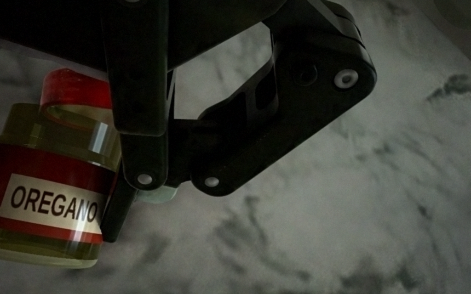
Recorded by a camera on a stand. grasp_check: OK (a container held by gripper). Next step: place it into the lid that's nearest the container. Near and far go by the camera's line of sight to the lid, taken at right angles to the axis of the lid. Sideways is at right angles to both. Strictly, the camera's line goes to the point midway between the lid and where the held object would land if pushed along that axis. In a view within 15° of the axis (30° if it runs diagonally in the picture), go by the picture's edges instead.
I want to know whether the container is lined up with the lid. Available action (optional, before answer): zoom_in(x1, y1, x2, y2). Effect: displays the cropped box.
zoom_in(0, 20, 240, 260)
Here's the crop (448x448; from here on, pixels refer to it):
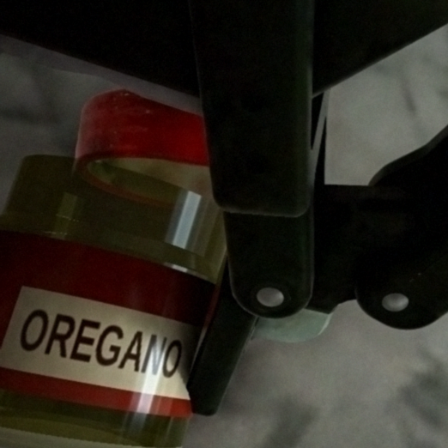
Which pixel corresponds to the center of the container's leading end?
(131,194)
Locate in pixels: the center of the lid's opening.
(189,189)
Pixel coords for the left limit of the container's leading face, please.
(21,164)
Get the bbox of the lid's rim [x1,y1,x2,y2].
[81, 157, 288, 214]
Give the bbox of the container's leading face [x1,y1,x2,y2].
[20, 154, 233, 226]
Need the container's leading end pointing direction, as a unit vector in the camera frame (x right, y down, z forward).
[0.18, -0.95, 0.25]
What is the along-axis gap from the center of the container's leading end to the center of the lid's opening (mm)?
3.3 mm
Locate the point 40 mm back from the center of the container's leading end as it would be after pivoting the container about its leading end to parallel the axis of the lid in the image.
(95,399)
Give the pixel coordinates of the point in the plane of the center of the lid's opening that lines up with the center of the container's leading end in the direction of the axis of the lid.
(134,178)
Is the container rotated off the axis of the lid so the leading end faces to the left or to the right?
right
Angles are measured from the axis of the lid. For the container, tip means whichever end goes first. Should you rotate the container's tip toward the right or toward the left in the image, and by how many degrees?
Toward the left, 7°
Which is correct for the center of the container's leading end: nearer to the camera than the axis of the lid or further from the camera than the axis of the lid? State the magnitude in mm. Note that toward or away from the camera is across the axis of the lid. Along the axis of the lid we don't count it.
nearer, 1.2 mm
